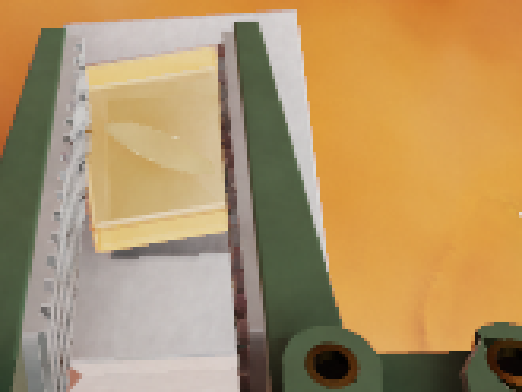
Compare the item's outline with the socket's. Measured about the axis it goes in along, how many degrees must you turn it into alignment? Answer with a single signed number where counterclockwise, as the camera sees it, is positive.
-6.1 degrees
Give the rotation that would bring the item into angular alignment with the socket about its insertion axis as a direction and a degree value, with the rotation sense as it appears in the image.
clockwise 6.1 deg
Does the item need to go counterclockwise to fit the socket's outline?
No
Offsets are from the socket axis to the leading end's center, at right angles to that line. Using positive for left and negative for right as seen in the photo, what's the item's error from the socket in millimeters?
+4.5 mm
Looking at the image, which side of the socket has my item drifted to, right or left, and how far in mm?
Left, 4.5 mm
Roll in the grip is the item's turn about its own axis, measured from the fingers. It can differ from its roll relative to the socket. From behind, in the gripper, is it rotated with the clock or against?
against
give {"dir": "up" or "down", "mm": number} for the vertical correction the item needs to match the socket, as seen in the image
{"dir": "down", "mm": 1.4}
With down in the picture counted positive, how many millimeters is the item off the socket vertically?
-1.4 mm
